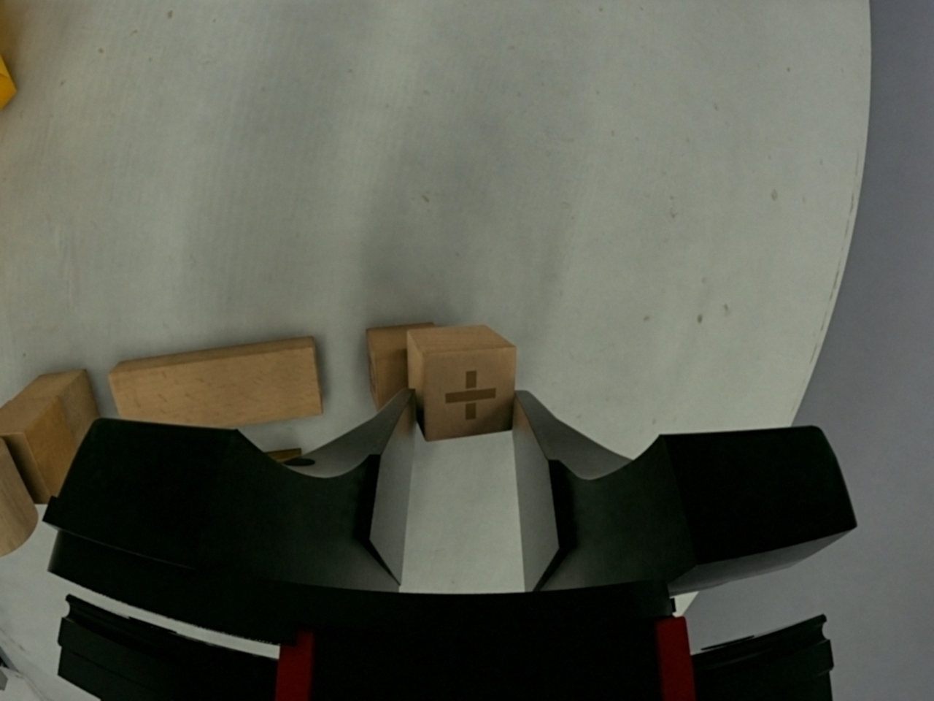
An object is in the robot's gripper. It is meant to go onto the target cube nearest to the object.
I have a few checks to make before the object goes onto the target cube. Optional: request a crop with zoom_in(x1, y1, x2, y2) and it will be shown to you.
zoom_in(340, 200, 580, 440)
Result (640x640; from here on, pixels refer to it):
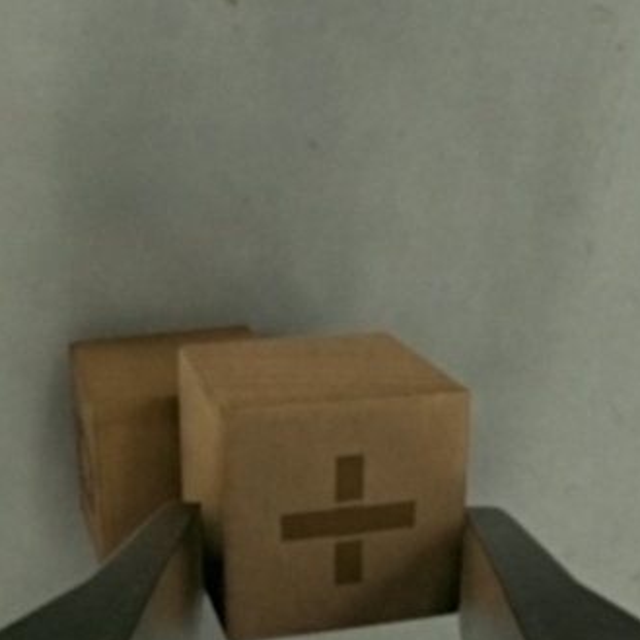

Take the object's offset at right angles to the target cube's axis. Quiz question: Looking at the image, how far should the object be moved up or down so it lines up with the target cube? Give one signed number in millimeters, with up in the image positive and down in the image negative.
-7.8 mm

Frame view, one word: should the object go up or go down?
down

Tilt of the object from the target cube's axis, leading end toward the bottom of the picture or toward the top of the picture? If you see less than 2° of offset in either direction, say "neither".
down

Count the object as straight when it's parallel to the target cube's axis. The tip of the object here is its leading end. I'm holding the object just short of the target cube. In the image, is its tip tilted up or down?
Down

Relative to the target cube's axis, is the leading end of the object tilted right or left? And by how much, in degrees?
right, 2.6°

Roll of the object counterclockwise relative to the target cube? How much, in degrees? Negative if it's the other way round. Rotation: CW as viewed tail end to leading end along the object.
-1.2
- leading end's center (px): (285, 439)
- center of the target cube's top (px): (204, 492)
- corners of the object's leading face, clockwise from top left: (176, 343), (389, 329), (385, 526), (184, 547)
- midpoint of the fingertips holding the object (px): (325, 525)
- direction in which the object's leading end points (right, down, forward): [-0.29, -0.29, 0.91]
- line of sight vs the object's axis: 23.6°
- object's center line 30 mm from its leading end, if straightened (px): (360, 533)
